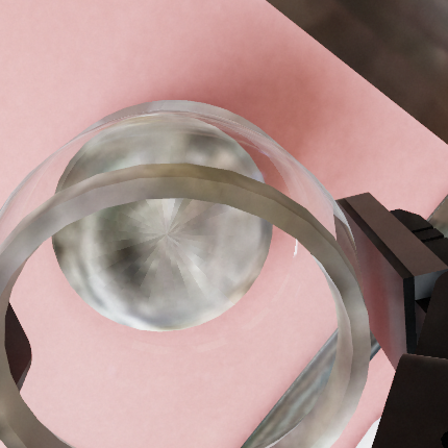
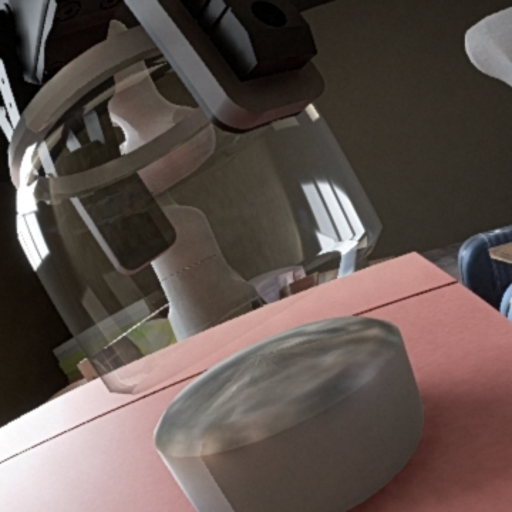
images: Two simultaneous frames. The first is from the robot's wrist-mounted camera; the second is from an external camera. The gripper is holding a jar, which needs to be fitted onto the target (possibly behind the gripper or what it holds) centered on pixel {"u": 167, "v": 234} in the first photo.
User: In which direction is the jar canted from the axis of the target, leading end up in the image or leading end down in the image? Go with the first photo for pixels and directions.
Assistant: up
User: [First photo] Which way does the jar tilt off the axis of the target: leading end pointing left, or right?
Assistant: right
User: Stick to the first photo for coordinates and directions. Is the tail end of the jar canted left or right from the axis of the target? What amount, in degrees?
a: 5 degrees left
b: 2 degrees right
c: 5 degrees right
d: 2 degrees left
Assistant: a
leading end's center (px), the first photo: (176,241)
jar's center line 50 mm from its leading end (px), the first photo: (175,333)
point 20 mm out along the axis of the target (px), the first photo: (172,252)
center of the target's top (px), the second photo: (262,356)
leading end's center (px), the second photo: (248,313)
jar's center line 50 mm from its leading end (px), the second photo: (151,144)
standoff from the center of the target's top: 11.9 mm
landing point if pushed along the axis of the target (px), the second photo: (267,355)
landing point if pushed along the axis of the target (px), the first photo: (173,231)
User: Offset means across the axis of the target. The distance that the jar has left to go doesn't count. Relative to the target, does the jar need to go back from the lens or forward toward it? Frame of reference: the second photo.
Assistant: Back from the lens, 1.5 mm.
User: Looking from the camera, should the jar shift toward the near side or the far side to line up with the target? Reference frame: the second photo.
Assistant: Far side
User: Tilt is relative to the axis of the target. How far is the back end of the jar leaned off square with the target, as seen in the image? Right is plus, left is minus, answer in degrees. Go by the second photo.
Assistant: -7°
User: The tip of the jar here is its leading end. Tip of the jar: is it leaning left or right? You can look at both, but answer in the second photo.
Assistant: Right.
